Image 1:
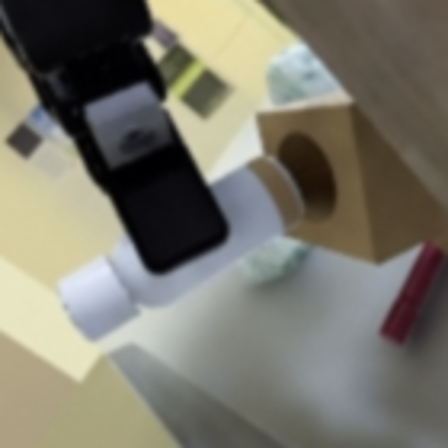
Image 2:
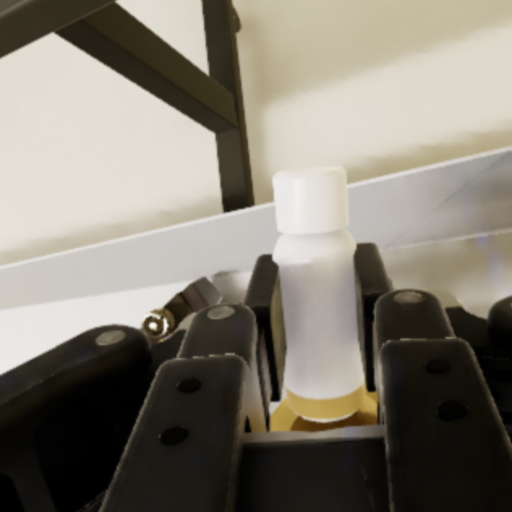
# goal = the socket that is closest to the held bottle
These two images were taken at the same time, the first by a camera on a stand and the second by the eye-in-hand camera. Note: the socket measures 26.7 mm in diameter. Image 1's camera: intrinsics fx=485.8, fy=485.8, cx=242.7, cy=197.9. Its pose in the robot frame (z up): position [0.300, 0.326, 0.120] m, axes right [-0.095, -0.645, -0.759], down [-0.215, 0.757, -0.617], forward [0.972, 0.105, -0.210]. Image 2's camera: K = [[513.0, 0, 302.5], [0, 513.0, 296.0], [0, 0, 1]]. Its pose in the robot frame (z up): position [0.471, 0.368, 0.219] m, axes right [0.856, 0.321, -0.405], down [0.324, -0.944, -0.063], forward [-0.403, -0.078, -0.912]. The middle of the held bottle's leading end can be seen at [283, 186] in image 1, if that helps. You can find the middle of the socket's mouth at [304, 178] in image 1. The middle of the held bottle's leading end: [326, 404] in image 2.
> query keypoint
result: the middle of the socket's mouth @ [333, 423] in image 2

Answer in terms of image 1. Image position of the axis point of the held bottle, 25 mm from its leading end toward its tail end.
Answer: [206, 233]

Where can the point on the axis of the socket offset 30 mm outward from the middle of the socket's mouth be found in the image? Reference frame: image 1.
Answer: [210, 211]

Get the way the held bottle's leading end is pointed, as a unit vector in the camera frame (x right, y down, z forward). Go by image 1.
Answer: [0.84, -0.50, 0.23]

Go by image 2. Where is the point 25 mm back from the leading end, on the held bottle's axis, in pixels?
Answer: [320, 319]

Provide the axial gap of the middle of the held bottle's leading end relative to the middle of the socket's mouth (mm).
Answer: 7.0

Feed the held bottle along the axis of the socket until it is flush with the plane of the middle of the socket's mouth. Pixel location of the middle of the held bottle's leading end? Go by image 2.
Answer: [334, 423]

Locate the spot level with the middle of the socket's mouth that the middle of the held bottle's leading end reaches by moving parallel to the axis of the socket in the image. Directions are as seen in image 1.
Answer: [304, 179]

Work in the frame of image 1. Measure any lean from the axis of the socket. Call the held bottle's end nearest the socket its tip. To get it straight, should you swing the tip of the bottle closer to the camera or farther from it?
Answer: farther

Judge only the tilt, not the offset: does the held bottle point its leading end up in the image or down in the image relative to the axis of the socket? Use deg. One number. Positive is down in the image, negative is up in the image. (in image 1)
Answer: -11

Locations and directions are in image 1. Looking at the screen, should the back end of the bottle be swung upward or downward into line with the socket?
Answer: upward

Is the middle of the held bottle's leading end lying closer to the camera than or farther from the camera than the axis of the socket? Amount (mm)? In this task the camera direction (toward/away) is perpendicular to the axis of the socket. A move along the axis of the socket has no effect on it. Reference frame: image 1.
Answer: 0.2 mm farther
